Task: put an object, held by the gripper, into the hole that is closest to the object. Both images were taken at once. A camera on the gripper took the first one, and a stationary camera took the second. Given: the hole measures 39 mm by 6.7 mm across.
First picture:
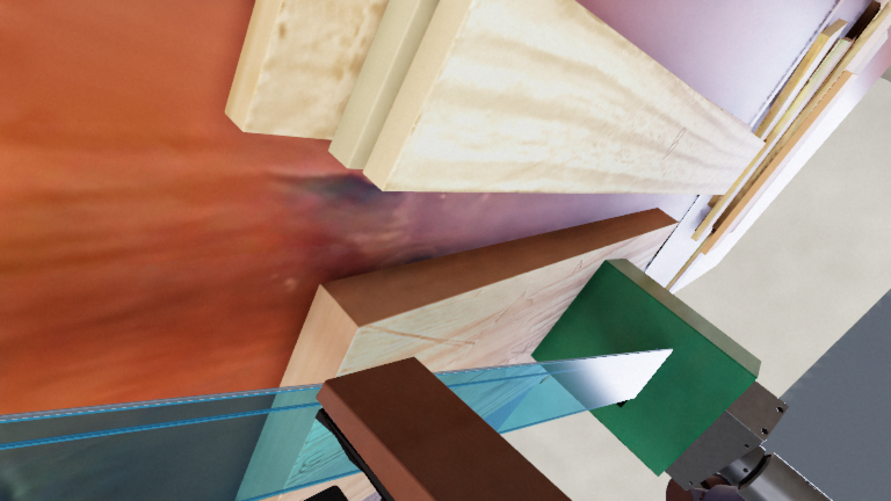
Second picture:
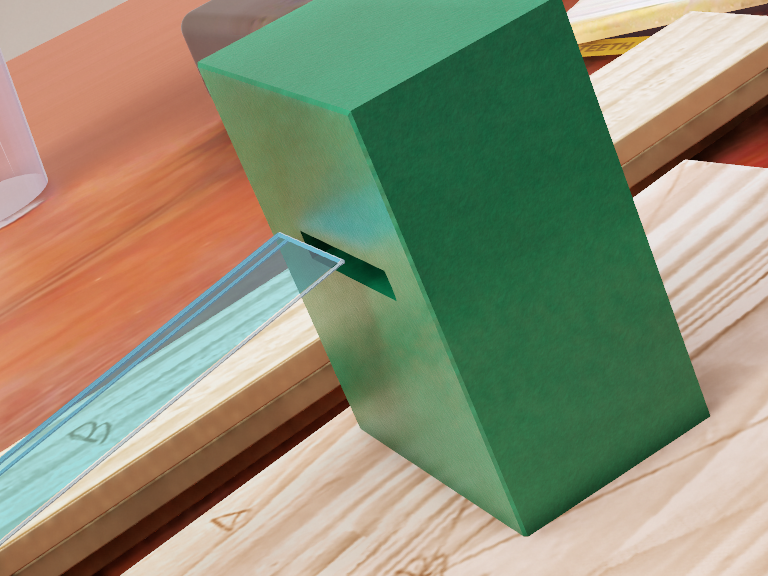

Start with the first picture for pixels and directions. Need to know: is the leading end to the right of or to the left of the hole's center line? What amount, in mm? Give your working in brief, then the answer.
Leading end at (653, 373), hole at (638, 378)
Gap along the axis ≈ 2.5 mm
Pushed straight in, it lands at (654, 372)
Its miss has a component of 15.7 px right
Scale that way ≈ 2.0 px/mm
Offset = 15.7 / 2.0 = 7.8 mm
Final answer: 7.8 mm right

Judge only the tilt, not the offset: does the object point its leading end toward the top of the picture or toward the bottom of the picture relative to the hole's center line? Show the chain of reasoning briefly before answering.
Leading end at (653, 373)
50 mm back along its center line: (613, 381)
If it were straight, that would be at (628, 395)
The difference has a component of 12.3 px toward the top of the picture
At about 2.26 px/mm, that's 12.3 / 2.26 = 5.4 mm
Its rear end leans asin(5.4 / 50) = 6° that way, so its leading end points toward the bottom of the picture
Final answer: Down

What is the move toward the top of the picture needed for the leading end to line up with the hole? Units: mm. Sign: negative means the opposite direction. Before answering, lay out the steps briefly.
Leading end at (653, 373), hole at (638, 378)
Gap along the axis ≈ 2.5 mm
Pushed straight in, it lands at (654, 372)
Its miss has a component of 7.6 px toward the top of the picture
Scale that way ≈ 1.9 px/mm
Offset = 7.6 / 1.9 = 4.0 mm
Final answer: -4.0
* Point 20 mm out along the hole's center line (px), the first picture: (628, 386)
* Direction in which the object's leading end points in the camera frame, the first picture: [0.65, 0.11, 0.75]
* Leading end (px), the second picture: (311, 245)
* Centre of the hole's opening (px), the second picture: (346, 264)
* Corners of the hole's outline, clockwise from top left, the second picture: (299, 230), (384, 271), (397, 301), (311, 258)
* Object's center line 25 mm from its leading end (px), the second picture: (213, 326)
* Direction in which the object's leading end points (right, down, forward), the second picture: [0.75, -0.62, 0.22]
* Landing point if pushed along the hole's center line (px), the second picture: (322, 239)

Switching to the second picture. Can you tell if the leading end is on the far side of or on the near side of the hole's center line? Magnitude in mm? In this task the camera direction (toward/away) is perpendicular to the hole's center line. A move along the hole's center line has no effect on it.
5.9 mm to the far side

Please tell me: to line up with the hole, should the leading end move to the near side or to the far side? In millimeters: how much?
5.9 mm to the near side

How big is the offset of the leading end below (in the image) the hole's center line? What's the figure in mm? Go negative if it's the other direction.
-6.6

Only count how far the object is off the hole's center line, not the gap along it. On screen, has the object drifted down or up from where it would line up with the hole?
Up
